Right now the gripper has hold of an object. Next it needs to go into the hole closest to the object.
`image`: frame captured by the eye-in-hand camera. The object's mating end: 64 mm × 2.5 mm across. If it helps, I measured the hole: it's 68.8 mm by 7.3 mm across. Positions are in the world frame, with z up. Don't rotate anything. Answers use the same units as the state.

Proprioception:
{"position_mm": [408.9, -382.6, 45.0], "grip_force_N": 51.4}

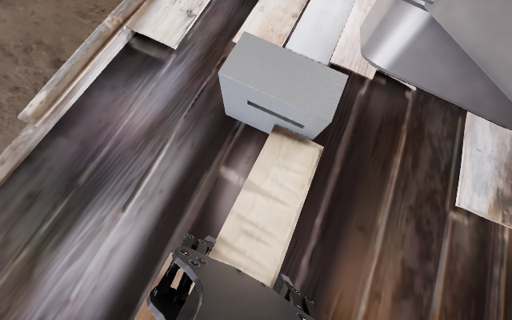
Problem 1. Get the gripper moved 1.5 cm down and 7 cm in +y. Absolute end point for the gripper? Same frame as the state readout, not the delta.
[408.9, -312.6, 30.0]
